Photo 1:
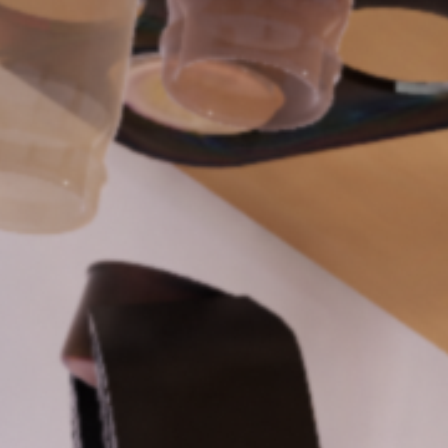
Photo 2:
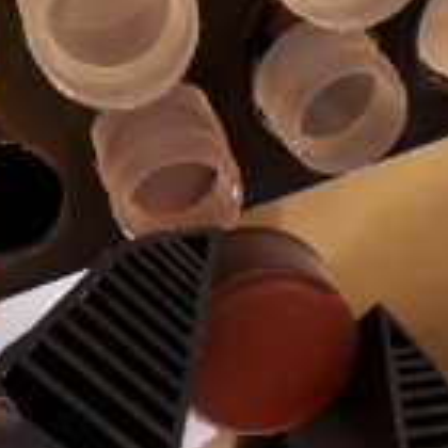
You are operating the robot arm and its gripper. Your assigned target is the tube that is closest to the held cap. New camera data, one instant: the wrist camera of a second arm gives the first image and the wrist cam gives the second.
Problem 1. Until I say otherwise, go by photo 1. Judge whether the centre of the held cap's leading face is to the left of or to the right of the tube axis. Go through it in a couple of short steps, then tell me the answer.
Leading end at (189, 300), tube at (245, 94)
Gap along the axis ≈ 35.7 mm
Pushed straight on, it lands at (219, 85)
Its miss has a component of 27.7 px to the left
Scale that way ≈ 6.68 px/mm
Offset = 27.7 / 6.68 = 4.1 mm
So: Left
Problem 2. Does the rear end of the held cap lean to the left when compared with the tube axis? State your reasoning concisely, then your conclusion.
Leading end at (189, 300)
10 mm back along its center line: (167, 363)
If it were straight, that would be at (181, 363)
The difference has a component of 13.5 px to the left
At about 6.96 px/mm, that's 13.5 / 6.96 = 1.9 mm
Its rear end leans asin(1.9 / 10) = 11° that way, so its leading end points to the right
So: Yes
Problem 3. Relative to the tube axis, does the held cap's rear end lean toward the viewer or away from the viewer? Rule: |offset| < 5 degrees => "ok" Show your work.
If it were straight, the held cap would be seen about 68° from end-on
It's seen about 78° from end-on
Its rear end leans 78 - 68 = 10° away from the viewer, so its leading end points toward the viewer
So: Away
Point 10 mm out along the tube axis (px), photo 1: (238, 153)
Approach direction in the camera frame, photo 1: [0.06, -0.94, 0.34]
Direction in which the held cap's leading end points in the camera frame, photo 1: [0.28, -0.94, 0.21]
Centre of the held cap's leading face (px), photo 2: (244, 311)
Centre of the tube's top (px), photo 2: (182, 209)
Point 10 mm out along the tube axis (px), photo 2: (192, 238)
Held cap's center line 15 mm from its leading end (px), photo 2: (264, 357)
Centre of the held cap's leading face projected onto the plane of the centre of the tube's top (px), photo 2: (198, 194)
